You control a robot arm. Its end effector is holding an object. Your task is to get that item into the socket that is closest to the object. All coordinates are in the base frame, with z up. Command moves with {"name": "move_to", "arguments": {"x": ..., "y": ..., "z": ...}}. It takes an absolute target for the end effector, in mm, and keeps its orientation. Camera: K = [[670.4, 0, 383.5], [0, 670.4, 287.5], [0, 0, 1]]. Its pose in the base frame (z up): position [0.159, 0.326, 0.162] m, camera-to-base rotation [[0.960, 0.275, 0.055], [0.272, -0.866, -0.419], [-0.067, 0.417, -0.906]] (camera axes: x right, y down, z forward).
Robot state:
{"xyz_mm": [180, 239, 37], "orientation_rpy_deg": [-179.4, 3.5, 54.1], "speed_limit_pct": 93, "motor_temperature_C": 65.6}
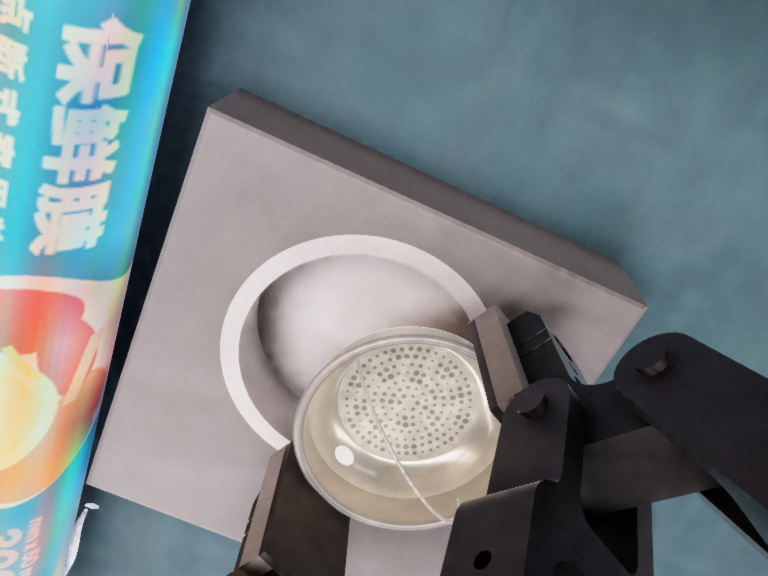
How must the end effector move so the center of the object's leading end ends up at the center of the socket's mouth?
{"name": "move_to", "arguments": {"x": 166, "y": 244, "z": 36}}
